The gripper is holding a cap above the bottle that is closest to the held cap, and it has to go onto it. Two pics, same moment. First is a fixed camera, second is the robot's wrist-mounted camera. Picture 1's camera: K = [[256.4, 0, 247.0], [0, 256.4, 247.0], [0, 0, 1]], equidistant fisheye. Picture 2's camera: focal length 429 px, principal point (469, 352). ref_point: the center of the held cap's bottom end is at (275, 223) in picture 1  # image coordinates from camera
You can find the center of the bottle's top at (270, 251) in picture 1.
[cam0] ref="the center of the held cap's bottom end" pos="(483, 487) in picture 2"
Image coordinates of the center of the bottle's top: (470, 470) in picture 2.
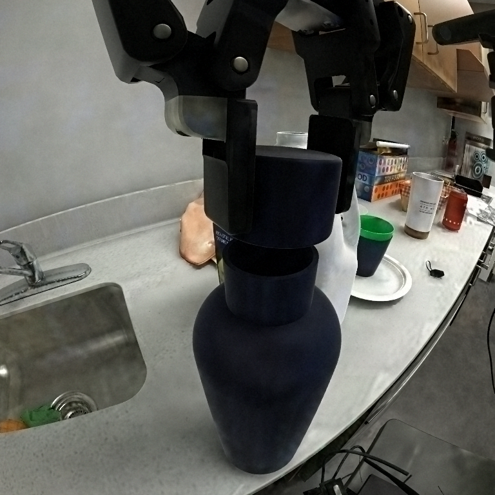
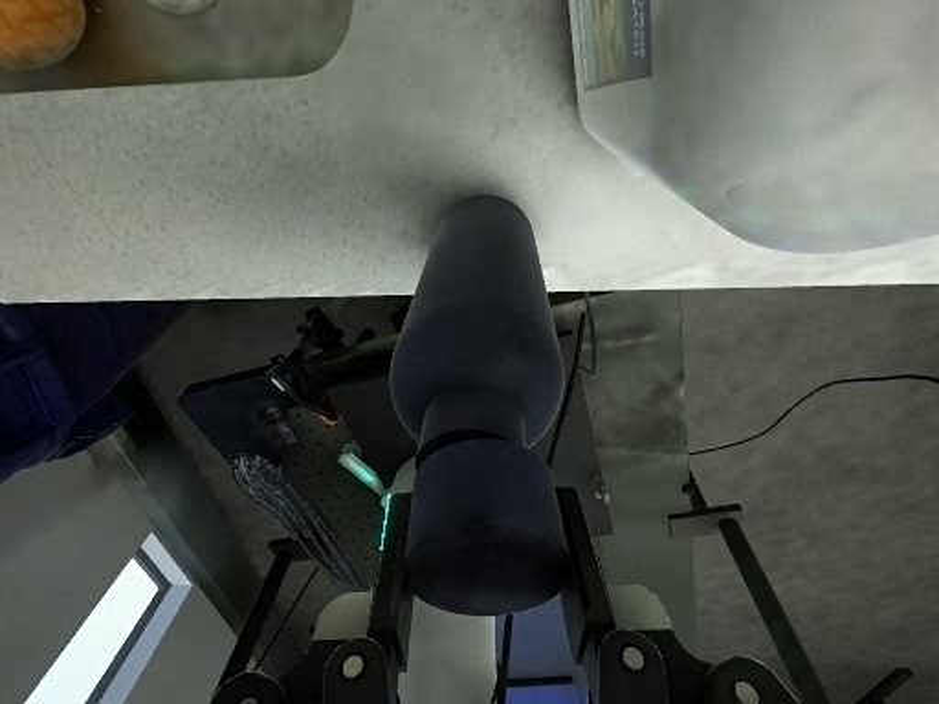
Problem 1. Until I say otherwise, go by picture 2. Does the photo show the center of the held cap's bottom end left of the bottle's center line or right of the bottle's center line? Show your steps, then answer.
Leading end at (483, 487), bottle at (470, 470)
Gap along the axis ≈ 9.2 mm
Pushed straight on, it lands at (484, 463)
Its miss has a component of 13.0 px right
Scale that way ≈ 3.11 px/mm
Offset = 13.0 / 3.11 = 4.2 mm
Final answer: Right
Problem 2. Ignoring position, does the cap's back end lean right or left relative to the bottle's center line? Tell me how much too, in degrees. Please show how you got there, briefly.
Leading end at (483, 487)
20 mm back along its center line: (486, 549)
If it were straight, that would be at (481, 549)
The difference has a component of 4.3 px right
At about 3.81 px/mm, that's 4.3 / 3.81 = 1.1 mm
Its back end leans asin(1.1 / 20) = 3° that way, so its leading end points left
Final answer: 3° right
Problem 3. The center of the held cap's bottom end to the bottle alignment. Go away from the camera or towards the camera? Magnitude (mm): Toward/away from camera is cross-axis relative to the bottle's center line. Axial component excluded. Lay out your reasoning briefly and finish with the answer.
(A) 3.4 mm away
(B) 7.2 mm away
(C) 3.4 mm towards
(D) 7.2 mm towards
Picture 2: leading end at (483, 487), bottle at (470, 470)
Picture 1: leading end at (275, 223), bottle at (270, 251)
Let g be the gap along the axis, d the offset away from picture 2's camera, and s the offset to the right in picture 2
s ≈ 4.2 mm
In picture 2 it looks 4.7 mm out along the axis: 0.76 g + 0.65 d - 0.01 s = 4.7
In picture 1 it looks 10.5 mm out along the axis: 0.87 g - 0.41 d + 0.27 s = 10.5
Solving: g = 9.2 mm, d = -3.4 mm
Final answer: A
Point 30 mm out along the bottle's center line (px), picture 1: (272, 172)
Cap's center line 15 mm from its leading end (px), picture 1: (278, 184)
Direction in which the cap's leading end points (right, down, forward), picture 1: [-0.03, 0.89, 0.46]
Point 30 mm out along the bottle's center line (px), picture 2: (465, 558)
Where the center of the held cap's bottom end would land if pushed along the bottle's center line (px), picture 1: (274, 245)
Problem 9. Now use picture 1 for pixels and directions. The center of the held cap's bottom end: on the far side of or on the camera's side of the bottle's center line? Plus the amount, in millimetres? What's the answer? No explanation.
5.1 mm to the far side
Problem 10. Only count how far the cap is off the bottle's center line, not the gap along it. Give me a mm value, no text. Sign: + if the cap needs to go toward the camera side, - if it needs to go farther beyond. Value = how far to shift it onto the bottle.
5.1
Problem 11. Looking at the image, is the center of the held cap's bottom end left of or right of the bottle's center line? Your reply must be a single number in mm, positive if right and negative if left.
1.6
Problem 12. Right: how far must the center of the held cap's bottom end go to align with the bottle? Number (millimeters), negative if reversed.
-1.6
